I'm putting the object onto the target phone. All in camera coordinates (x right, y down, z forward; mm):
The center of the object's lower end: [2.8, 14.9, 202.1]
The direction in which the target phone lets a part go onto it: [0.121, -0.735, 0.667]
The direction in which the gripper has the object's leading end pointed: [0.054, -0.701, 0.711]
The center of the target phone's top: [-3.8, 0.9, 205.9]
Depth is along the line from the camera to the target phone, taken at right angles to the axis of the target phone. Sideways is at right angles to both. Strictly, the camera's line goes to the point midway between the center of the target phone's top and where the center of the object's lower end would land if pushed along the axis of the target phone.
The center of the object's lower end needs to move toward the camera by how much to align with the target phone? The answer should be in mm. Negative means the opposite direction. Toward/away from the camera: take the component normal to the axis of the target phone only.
5.7
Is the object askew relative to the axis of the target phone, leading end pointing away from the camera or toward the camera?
away
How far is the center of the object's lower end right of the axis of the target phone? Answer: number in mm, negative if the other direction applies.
8.8
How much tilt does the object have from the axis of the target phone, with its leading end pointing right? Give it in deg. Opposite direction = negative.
-3
